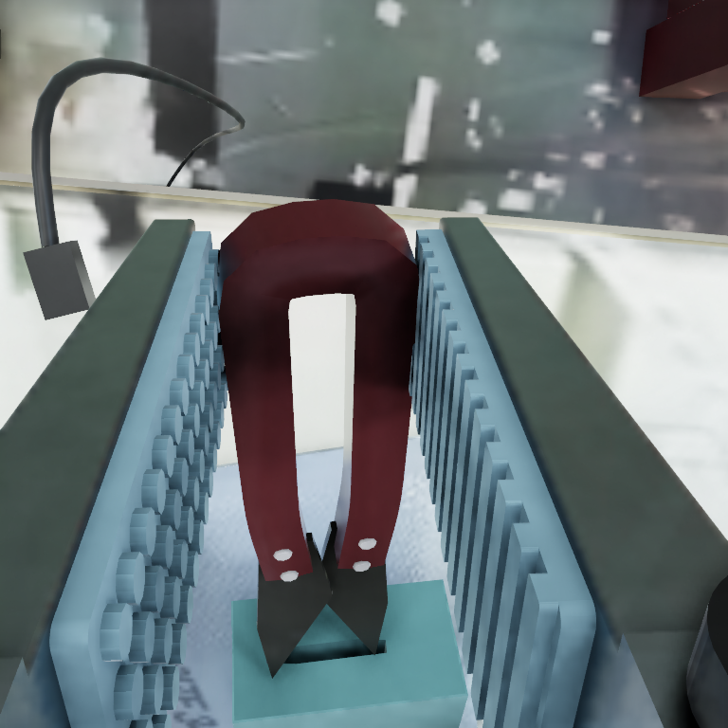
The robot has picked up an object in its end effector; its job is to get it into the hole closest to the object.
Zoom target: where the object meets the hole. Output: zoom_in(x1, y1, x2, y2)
zoom_in(110, 400, 430, 720)
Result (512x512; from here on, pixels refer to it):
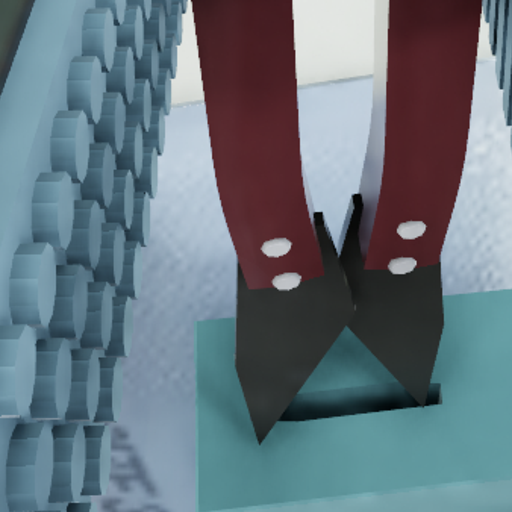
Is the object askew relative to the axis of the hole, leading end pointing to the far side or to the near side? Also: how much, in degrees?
0 deg
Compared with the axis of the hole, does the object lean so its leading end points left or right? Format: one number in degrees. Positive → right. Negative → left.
0
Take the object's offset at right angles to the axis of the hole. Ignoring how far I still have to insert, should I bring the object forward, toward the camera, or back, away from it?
I should bring it back.
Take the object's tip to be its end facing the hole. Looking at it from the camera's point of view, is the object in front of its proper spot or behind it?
front
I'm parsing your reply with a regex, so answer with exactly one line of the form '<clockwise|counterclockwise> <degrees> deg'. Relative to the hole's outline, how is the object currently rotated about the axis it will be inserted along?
counterclockwise 7 deg
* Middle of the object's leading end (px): [341, 420]
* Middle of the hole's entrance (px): [346, 401]
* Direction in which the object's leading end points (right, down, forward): [-0.03, 0.71, 0.70]
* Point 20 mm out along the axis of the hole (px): [344, 328]
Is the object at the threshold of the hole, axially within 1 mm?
Yes
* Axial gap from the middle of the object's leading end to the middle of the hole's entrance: 0 mm
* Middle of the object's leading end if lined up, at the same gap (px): [346, 401]
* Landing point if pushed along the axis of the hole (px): [341, 421]
